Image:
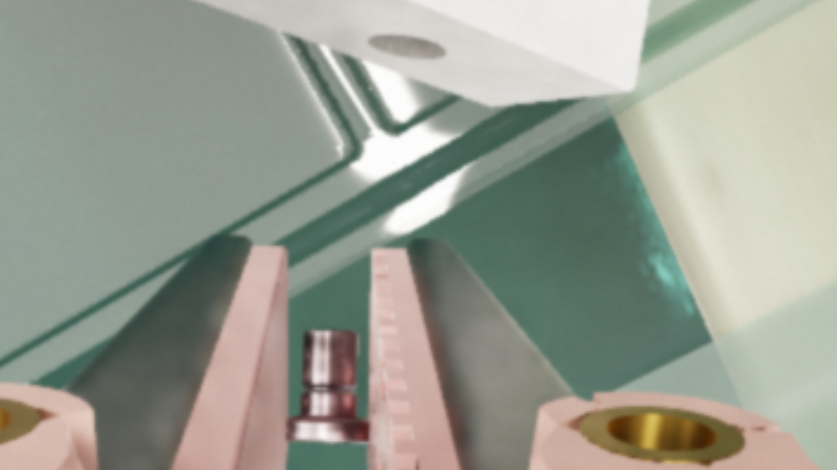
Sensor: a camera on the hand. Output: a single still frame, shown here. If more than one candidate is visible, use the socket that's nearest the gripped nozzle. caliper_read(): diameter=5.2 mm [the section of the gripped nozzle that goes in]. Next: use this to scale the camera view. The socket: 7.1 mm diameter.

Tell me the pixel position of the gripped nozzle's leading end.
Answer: [331, 331]

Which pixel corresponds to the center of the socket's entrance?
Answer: [407, 47]

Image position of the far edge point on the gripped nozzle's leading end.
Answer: [331, 334]

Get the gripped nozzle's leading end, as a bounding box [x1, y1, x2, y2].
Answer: [303, 328, 358, 334]

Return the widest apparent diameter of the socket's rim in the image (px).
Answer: 80 px

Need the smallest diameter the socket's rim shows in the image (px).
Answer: 22 px

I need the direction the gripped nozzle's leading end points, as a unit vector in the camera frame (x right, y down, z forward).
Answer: [0.03, -1.00, 0.00]

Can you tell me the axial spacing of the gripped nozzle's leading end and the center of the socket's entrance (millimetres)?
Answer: 25.8 mm

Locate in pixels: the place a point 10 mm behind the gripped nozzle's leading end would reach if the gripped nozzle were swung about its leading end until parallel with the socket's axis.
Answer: [315, 437]

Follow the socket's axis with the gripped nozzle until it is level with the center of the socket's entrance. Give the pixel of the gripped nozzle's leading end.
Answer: [372, 51]

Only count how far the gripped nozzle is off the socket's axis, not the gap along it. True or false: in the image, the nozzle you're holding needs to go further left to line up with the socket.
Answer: False

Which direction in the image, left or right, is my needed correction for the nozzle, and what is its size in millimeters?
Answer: Right, 3.0 mm

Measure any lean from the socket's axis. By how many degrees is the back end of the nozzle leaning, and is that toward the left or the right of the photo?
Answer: 6.7°, toward the right.

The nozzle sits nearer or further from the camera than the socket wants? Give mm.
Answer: Further, 3.4 mm.

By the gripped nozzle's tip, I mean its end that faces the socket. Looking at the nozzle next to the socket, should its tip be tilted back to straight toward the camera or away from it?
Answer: Its tip should be tilted back toward the camera.

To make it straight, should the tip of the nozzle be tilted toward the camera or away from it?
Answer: The tip should be tilted 4.4° toward the camera.
